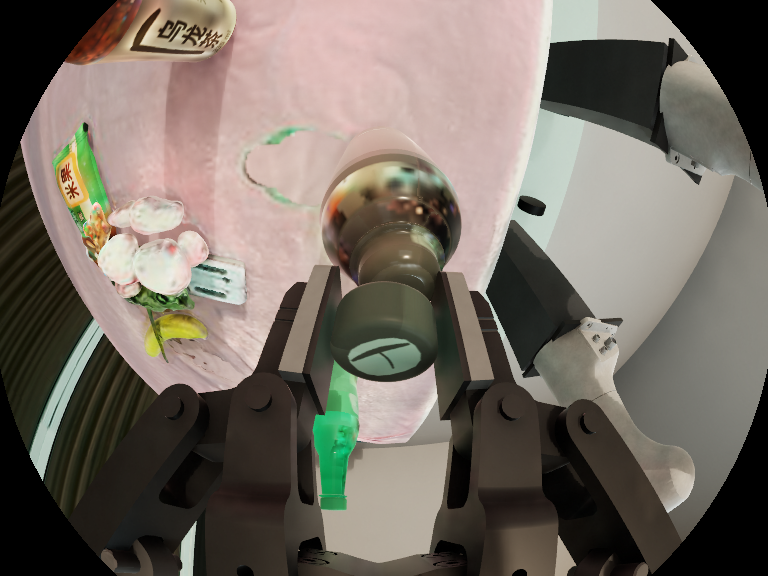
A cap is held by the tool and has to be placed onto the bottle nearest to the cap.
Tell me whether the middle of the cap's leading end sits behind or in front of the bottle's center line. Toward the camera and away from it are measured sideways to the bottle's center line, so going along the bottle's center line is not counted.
Behind

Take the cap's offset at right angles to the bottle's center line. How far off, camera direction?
4.7 mm too far from the camera.

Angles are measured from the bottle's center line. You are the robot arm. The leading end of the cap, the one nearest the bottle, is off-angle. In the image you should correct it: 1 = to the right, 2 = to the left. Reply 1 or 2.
2

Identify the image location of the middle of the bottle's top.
(402, 292)

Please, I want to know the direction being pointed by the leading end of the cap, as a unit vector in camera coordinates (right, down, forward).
[0.02, -0.66, 0.75]

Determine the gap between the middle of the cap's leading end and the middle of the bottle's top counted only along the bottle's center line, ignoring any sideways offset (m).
0.0040 m

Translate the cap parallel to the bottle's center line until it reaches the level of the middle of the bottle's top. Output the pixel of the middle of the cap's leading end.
(385, 306)
